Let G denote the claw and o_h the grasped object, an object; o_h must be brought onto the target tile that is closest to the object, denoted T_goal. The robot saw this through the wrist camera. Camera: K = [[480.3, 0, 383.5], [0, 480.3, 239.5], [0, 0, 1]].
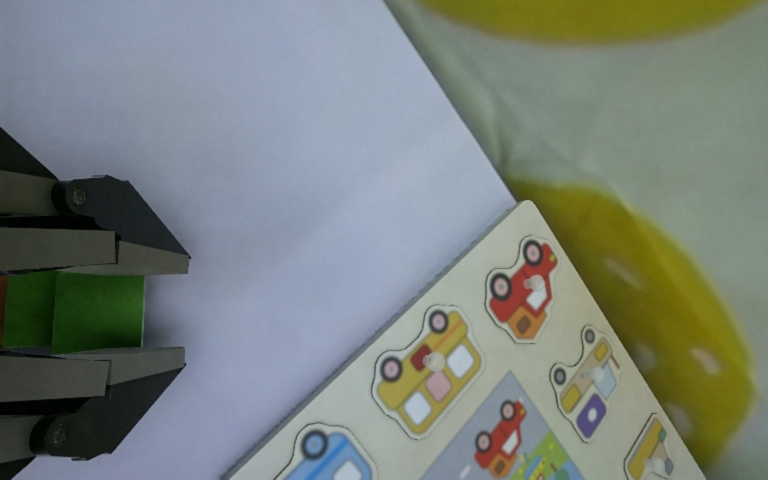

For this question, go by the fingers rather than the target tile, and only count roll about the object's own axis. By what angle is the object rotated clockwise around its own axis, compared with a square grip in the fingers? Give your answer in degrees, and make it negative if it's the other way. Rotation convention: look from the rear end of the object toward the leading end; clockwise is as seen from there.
0
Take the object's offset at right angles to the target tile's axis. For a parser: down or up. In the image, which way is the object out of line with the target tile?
down
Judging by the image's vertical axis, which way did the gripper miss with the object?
Down
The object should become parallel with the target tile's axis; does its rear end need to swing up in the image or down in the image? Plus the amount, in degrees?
Up, 1 degree
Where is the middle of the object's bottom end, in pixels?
(101, 311)
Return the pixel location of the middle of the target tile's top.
(52, 307)
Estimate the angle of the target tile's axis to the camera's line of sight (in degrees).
6 degrees
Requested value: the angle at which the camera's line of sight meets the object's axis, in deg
15 degrees
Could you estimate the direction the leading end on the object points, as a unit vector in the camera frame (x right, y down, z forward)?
[-0.25, 0.14, 0.96]
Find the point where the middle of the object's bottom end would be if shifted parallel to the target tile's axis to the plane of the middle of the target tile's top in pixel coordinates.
(103, 312)
